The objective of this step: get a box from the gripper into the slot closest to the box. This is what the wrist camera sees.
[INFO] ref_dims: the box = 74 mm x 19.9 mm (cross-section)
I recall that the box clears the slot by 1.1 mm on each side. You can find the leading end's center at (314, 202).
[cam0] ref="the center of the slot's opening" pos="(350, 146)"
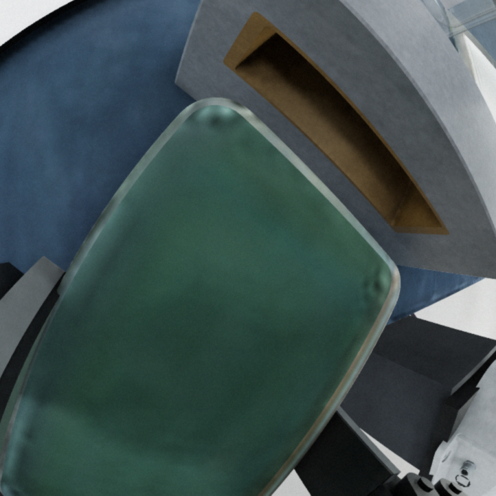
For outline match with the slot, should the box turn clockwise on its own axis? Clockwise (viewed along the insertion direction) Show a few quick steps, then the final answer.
Across its leading end, its midline runs from (215, 109) to (377, 266)
Matched to the slot, that would run from (211, 113) to (384, 267)
So it's rolled about 5° clockwise
Answer: no
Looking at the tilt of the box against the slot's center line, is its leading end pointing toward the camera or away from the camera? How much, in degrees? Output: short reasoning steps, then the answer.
If it were straight, the box would be seen about 67° from end-on
It's seen about 66° from end-on
Its rear end leans 67 - 66 = 1° toward the camera, so its leading end points away from the camera
Answer: away, 1 degree
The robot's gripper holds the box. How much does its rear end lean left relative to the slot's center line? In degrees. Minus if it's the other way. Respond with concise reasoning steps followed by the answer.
Leading end at (314, 202)
50 mm back along its center line: (206, 378)
If it were straight, that would be at (203, 376)
The difference has a component of 4.0 px right
At about 4.33 px/mm, that's 4.0 / 4.33 = 0.9 mm
Its rear end leans asin(0.9 / 50) = 1° that way, so its leading end points left
Answer: -1
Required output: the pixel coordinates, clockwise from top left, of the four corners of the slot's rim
(266, 24), (443, 227), (392, 226), (234, 69)
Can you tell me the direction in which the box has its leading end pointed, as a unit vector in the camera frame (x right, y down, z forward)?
[0.51, -0.82, 0.24]
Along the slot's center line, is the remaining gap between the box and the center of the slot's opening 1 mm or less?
no
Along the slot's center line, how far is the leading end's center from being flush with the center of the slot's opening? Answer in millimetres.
20.3 mm
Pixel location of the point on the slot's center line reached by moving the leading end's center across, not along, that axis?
(316, 203)
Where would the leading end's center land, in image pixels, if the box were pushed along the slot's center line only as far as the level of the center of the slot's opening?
(349, 146)
